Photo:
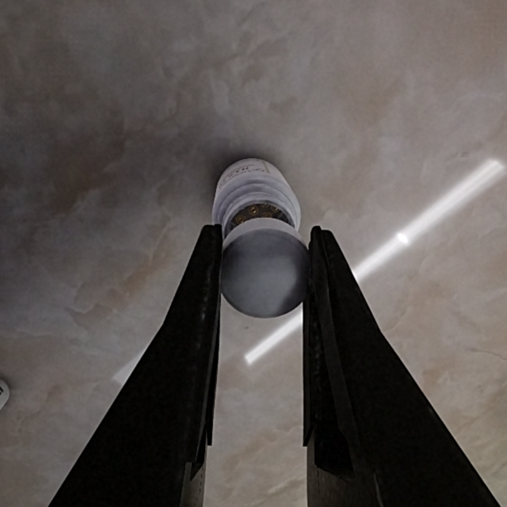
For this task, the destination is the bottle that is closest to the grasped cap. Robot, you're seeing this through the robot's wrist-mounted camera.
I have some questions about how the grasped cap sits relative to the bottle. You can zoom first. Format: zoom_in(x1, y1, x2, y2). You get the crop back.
zoom_in(180, 160, 340, 320)
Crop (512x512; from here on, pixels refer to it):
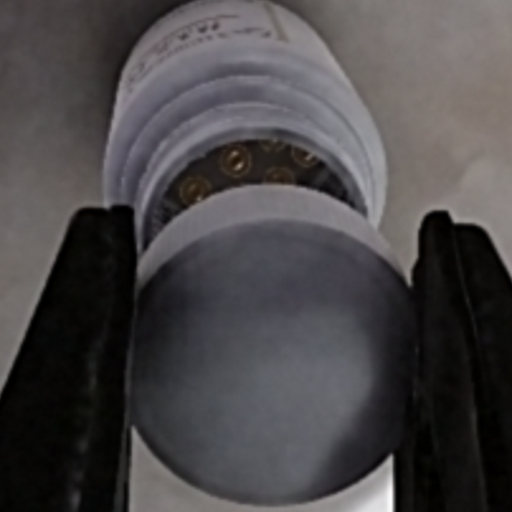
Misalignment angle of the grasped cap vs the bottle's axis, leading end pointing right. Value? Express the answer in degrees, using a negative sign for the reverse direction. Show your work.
Leading end at (268, 322)
10 mm back along its center line: (273, 359)
If it were straight, that would be at (276, 367)
The difference has a component of 1.9 px left
At about 10.78 px/mm, that's 1.9 / 10.78 = 0.2 mm
Its rear end leans asin(0.2 / 10) = 1° that way, so its leading end points right
=> +1
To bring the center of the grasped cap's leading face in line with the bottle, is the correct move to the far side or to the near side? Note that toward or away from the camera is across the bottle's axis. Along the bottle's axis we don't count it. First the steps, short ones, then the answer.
Leading end at (268, 322), bottle at (255, 240)
Gap along the axis ≈ 7.6 mm
Pushed straight on, it lands at (262, 292)
Its miss has a component of 52.1 px to the far side
Scale that way ≈ 8.71 px/mm
Offset = 52.1 / 8.71 = 6.0 mm
=> Near side
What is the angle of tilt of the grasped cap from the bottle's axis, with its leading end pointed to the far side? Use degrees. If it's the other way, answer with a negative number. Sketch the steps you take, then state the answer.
If it were straight, the grasped cap would be seen about 25° from end-on
It's seen about 21° from end-on
Its rear end leans 25 - 21 = 4° to the near side, so its leading end points to the far side
=> +4
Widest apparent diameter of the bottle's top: 232 px
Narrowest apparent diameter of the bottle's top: 214 px
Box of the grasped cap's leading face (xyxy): [127, 184, 410, 449]
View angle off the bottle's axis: 21°
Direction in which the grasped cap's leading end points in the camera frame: [-0.02, -0.33, 0.94]
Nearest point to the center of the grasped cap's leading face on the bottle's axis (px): (261, 267)
